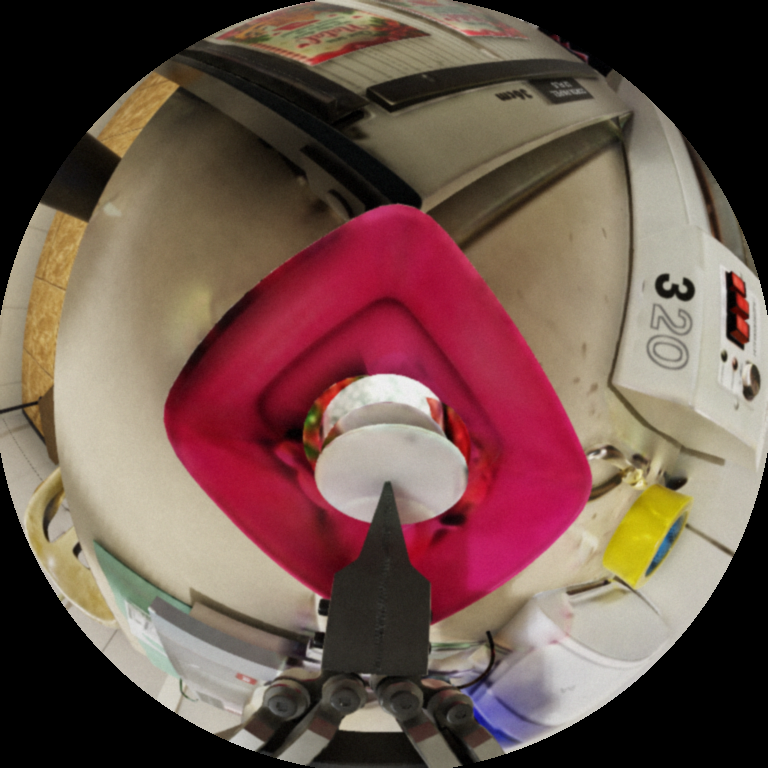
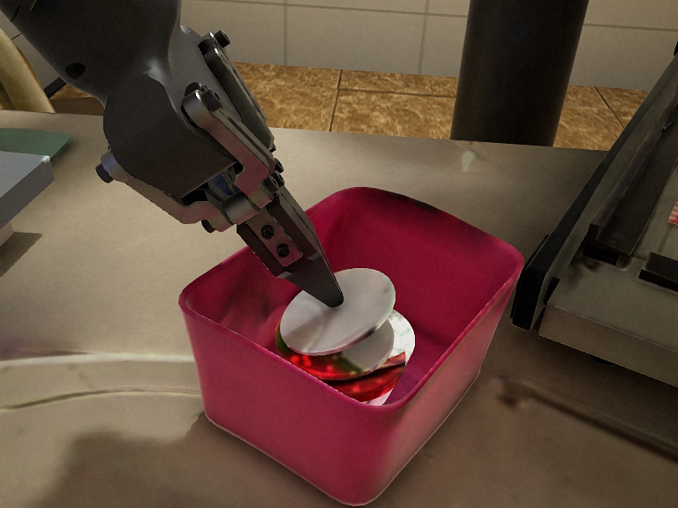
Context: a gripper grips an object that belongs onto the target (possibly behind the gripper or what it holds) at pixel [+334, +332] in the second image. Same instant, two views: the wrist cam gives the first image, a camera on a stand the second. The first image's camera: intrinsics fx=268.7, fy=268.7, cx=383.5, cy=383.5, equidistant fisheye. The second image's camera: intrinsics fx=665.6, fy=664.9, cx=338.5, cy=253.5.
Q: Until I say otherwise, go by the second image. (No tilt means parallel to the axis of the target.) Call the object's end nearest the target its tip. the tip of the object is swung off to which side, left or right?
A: right
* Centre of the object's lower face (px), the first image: [391, 482]
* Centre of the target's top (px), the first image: [386, 469]
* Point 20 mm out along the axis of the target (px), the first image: [392, 495]
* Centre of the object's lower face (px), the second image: [337, 311]
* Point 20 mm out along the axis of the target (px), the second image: [336, 296]
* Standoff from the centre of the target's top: 12.2 mm
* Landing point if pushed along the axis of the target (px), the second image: [336, 332]
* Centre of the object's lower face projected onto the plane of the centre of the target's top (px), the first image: [387, 467]

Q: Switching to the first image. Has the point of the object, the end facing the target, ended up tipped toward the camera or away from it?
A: Toward the camera
